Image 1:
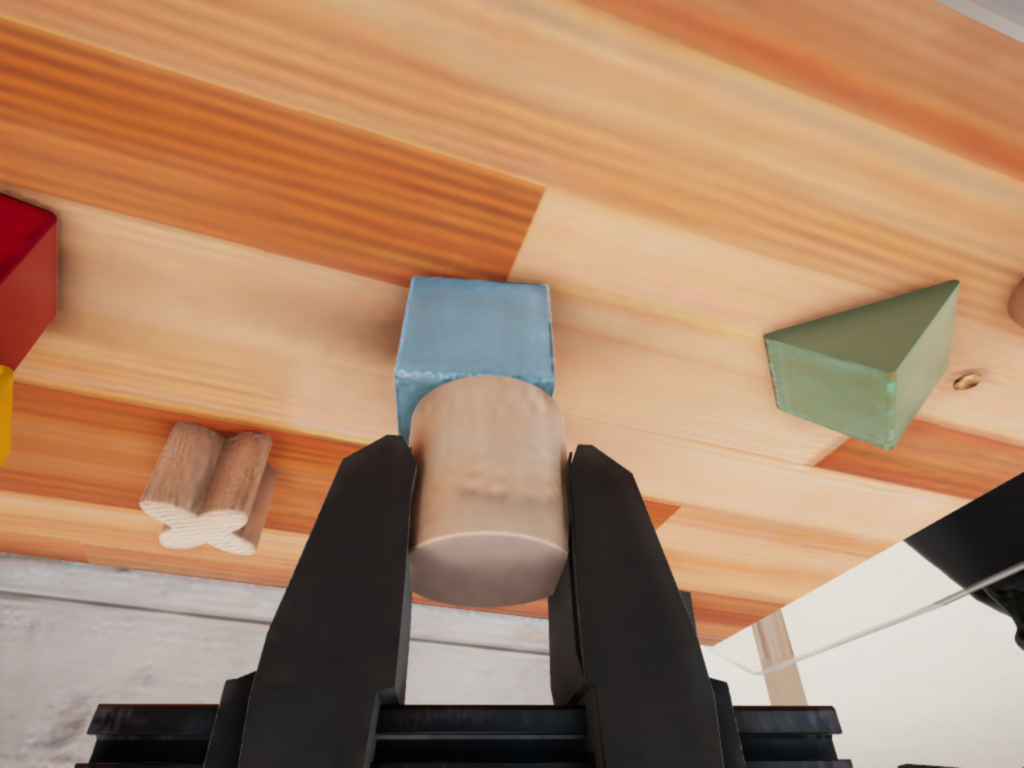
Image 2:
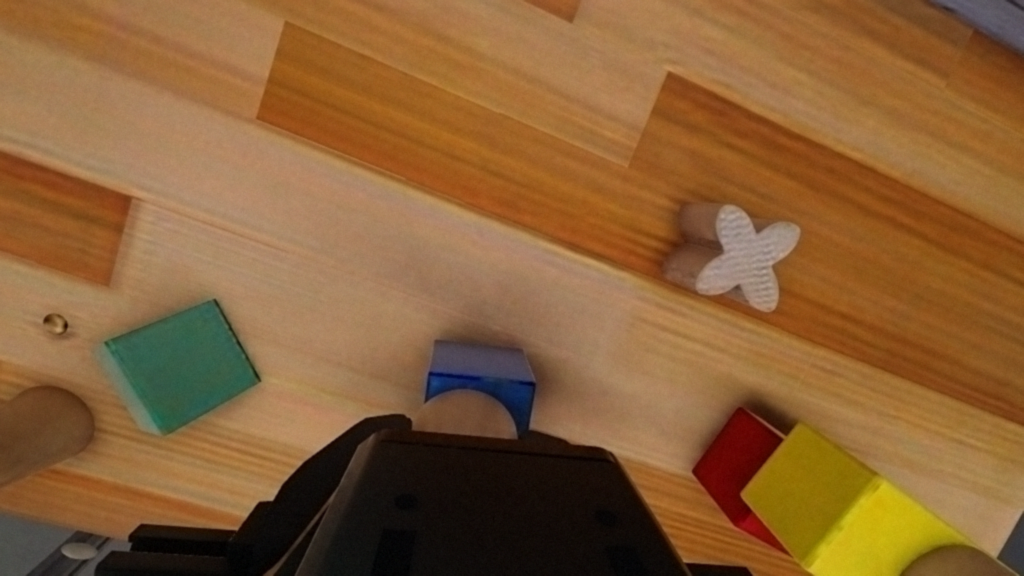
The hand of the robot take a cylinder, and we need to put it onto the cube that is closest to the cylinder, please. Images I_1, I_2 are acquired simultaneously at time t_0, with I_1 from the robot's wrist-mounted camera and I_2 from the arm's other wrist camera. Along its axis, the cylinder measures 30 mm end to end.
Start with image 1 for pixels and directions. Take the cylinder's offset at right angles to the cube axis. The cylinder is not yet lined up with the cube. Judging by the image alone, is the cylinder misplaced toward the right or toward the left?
Toward the right
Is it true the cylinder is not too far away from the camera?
Yes
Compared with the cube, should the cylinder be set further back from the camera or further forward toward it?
Further back
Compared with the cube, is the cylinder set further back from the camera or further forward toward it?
Further forward
